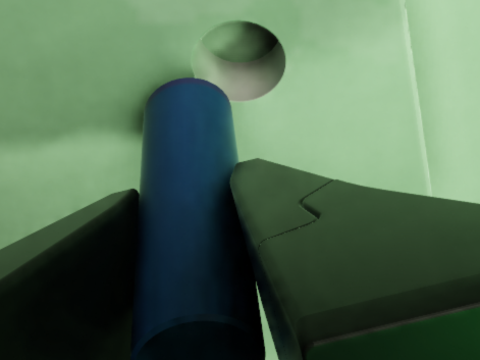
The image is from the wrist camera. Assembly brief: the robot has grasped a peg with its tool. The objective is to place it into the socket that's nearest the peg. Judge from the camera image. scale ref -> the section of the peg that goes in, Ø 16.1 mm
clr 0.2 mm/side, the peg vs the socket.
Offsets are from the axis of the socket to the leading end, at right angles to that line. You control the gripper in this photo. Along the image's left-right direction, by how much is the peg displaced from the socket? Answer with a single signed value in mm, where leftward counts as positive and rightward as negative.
+8.3 mm

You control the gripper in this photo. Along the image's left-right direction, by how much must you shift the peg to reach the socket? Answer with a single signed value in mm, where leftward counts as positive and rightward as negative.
-8.3 mm

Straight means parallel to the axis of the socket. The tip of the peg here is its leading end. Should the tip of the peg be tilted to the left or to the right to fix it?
The tip should be tilted to the right.

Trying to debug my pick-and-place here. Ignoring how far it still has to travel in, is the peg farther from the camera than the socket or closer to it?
Farther

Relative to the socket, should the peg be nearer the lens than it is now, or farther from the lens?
Nearer

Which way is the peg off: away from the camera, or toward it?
away
